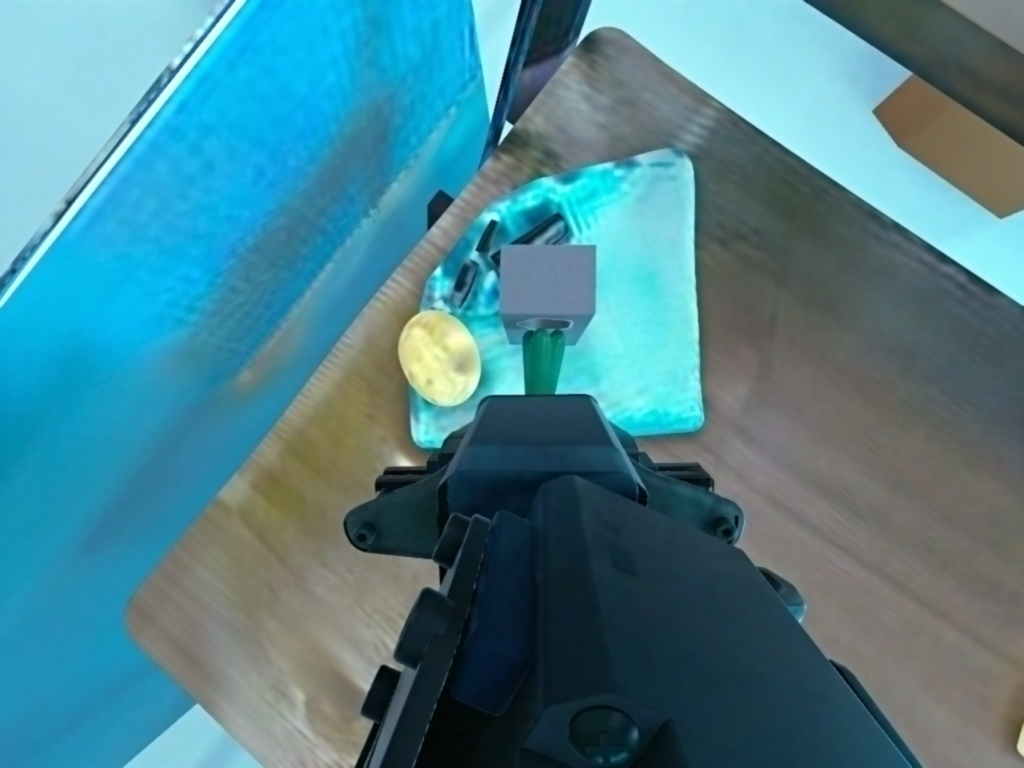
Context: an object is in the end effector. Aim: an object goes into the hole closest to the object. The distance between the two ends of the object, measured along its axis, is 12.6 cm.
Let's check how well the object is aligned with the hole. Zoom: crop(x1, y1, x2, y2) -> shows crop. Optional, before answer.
crop(500, 300, 600, 400)
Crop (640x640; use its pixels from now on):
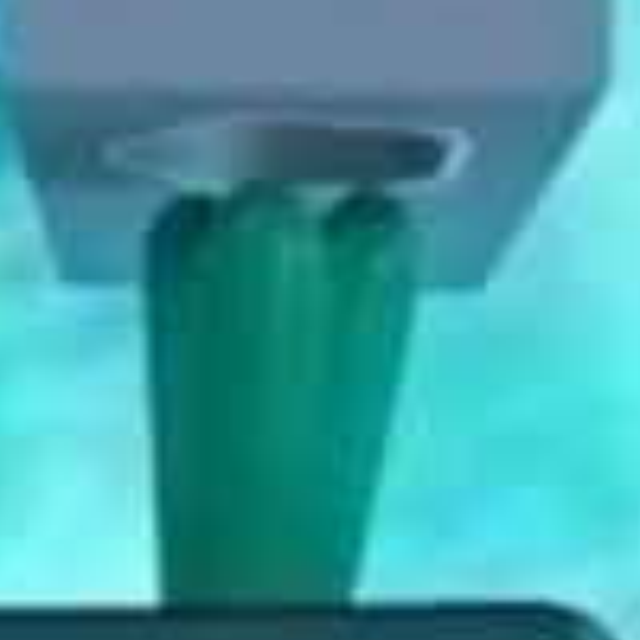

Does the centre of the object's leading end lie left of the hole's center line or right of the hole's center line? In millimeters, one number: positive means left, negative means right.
0.1

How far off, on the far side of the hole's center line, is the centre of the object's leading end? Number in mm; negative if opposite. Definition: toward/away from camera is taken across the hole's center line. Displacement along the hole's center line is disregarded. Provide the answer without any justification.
-2.7

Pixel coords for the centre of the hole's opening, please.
(294,157)

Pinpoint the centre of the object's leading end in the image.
(291,192)

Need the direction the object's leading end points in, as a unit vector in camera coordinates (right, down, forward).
[0.05, -1.00, 0.07]

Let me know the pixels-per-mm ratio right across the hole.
15.8

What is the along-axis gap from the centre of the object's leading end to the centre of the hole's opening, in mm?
2.8 mm

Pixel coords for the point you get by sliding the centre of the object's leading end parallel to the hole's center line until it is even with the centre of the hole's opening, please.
(292,148)
